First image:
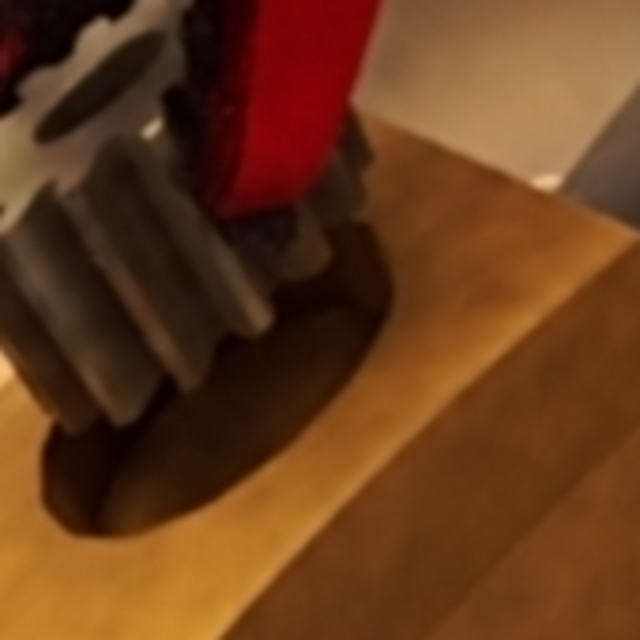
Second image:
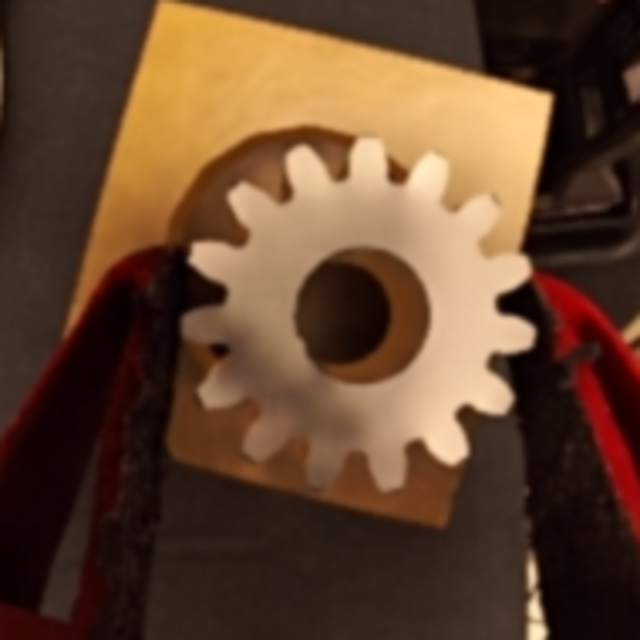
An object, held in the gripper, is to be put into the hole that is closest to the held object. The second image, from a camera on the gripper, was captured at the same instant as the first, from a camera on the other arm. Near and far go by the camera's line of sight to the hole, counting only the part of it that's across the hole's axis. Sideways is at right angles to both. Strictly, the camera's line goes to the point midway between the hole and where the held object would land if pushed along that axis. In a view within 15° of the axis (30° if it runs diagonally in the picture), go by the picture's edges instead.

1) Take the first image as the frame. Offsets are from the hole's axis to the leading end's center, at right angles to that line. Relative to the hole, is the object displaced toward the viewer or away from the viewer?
Away from the viewer

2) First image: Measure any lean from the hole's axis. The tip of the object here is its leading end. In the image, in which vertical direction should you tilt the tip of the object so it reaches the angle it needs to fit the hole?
Down

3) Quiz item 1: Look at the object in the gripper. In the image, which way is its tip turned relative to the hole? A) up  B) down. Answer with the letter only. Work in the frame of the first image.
A

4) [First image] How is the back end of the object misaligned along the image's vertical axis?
Tilted down

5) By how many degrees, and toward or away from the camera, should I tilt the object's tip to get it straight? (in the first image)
3 degrees, away from the camera.

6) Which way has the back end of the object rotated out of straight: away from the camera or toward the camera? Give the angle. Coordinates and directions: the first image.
Away from the camera, 3°

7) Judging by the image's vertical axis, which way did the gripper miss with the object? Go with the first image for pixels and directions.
Up

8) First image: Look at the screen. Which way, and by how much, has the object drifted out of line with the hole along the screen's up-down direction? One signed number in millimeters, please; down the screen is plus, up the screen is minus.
-3.5 mm
